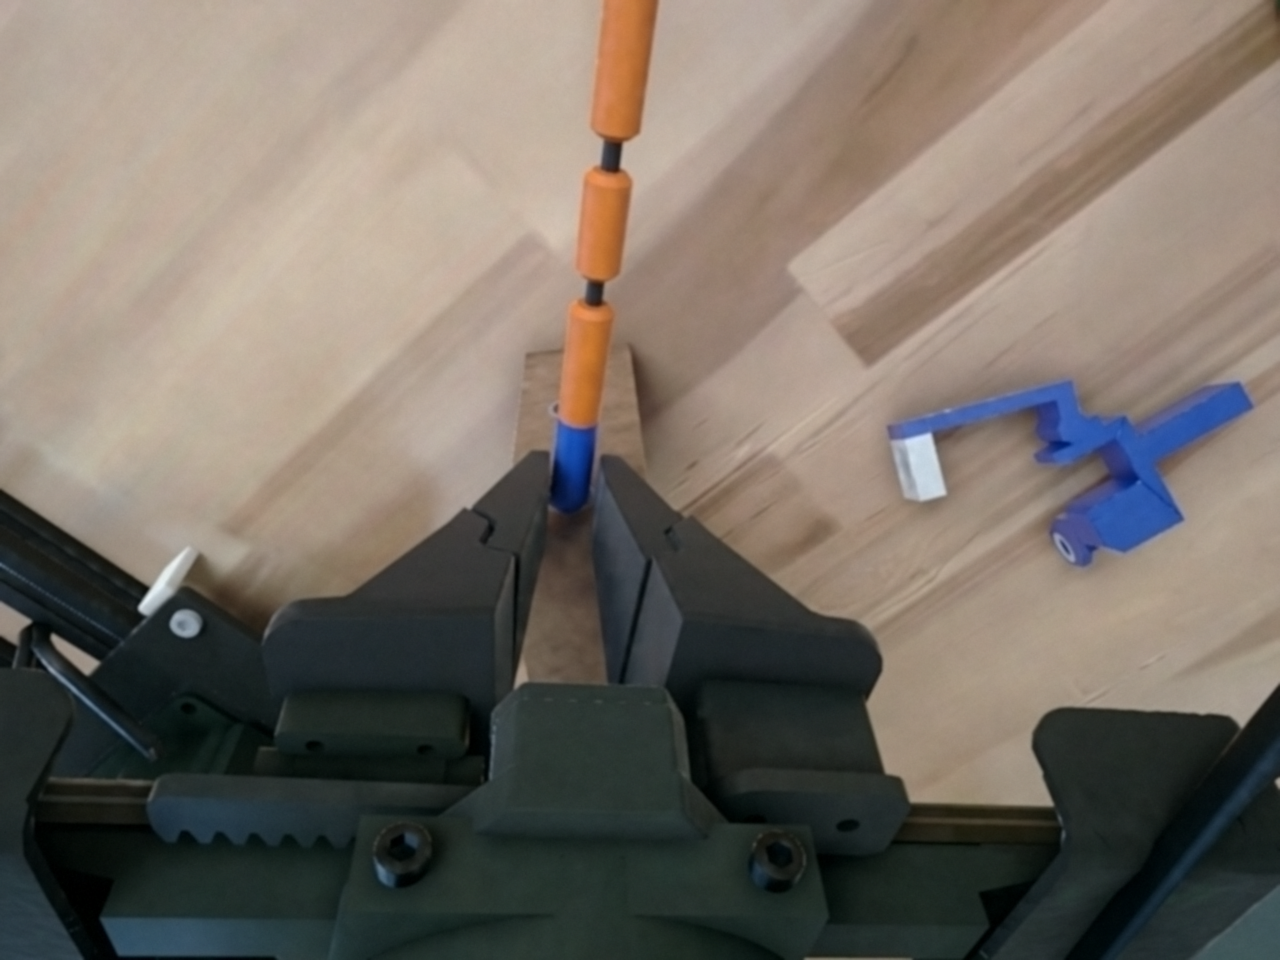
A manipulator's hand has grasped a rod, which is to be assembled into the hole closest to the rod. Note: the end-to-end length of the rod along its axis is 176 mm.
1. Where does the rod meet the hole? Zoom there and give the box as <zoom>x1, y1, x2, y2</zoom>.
<zoom>430, 430, 630, 630</zoom>
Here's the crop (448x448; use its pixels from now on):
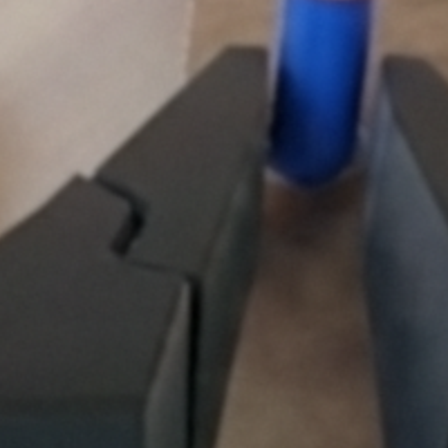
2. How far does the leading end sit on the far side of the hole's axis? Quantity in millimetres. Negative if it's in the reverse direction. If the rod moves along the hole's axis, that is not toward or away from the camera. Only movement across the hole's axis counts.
-6.9
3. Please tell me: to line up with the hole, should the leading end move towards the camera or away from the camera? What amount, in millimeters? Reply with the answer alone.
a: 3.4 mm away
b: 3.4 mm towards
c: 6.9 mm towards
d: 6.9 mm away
d
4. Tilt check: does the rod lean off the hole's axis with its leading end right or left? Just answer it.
left
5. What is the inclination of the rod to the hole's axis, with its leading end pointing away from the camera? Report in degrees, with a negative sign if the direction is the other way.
9
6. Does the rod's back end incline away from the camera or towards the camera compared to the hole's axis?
towards
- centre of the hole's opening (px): (314, 151)
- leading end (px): (307, 179)
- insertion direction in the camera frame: [0.09, 0.86, 0.50]
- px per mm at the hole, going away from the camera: 5.3
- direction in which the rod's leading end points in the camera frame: [-0.14, 0.78, 0.61]
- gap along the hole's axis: 1.2 mm
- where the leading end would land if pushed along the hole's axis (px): (309, 190)
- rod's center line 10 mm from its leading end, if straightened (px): (293, 87)
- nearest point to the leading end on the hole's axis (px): (312, 140)
